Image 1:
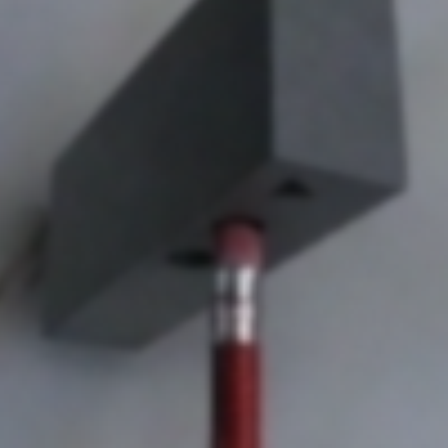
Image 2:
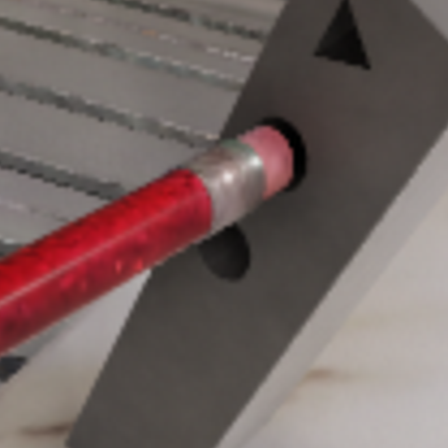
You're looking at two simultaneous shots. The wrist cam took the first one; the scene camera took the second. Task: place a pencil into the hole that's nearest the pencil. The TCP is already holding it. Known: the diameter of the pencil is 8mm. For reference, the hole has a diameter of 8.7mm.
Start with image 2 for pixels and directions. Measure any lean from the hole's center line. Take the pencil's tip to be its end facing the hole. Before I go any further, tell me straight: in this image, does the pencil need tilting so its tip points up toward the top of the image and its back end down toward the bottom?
Yes
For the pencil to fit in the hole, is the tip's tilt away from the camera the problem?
Yes
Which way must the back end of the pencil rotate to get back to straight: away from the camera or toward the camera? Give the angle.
Away from the camera, 2°
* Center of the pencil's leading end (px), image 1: [236, 232]
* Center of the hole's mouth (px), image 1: [237, 227]
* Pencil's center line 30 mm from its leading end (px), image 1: [235, 416]
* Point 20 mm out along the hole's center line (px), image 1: [238, 349]
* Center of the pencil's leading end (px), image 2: [272, 157]
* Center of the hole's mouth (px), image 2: [277, 155]
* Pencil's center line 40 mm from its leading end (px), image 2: [70, 268]
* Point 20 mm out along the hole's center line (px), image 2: [188, 217]
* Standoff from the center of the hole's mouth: 1 mm
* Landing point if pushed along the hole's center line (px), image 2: [276, 155]
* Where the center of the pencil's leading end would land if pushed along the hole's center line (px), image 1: [236, 227]
